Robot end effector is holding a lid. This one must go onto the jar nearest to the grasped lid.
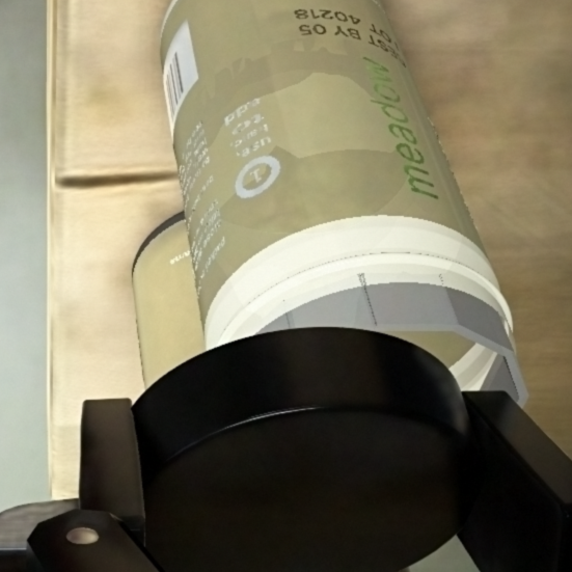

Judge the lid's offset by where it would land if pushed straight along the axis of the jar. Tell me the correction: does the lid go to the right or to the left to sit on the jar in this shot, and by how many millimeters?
To the right, 13.1 millimeters

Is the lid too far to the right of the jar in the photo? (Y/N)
N

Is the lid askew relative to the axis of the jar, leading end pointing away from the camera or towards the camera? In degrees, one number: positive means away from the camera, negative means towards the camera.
0

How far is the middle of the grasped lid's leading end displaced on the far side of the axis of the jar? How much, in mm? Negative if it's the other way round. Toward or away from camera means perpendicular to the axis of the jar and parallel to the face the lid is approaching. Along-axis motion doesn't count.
-4.3

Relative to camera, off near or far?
Near

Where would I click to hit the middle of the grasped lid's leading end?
(288, 437)

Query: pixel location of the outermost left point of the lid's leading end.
(122, 473)

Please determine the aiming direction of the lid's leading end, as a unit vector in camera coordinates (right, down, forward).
[-0.07, -0.72, 0.69]

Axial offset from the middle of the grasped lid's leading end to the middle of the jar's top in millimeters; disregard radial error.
2.4 mm

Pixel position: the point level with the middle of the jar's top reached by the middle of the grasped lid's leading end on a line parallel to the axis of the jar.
(286, 424)
